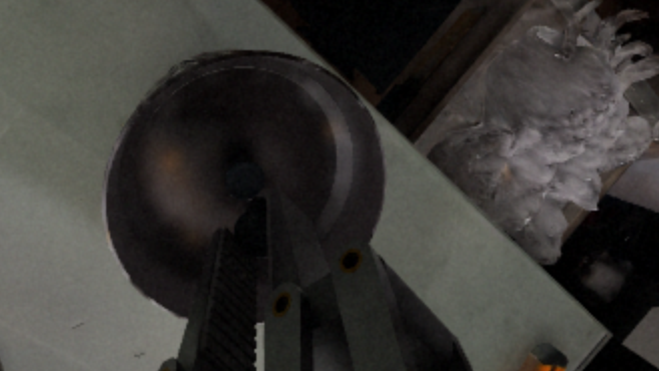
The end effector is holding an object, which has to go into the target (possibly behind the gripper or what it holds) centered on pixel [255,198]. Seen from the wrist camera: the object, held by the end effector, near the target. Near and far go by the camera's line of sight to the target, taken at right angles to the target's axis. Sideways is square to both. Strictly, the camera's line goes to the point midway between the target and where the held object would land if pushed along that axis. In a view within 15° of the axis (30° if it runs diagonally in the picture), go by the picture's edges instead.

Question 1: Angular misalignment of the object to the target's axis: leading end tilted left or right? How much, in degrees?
Right, 15 degrees
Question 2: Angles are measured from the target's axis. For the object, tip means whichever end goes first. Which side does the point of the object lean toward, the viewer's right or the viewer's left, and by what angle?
The viewer's right, 15°
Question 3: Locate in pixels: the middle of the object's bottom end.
(260, 211)
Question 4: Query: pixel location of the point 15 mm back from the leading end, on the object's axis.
(261, 232)
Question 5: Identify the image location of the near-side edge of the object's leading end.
(253, 197)
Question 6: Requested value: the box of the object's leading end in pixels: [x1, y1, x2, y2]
[244, 196, 277, 225]
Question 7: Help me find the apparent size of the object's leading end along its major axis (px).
33 px
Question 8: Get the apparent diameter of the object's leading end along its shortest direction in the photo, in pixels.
29 px
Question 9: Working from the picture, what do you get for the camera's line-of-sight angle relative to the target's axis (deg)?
31 degrees
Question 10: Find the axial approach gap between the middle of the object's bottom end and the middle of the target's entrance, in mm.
13.0 mm
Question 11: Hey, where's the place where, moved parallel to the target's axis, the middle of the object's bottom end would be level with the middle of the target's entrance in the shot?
(254, 198)
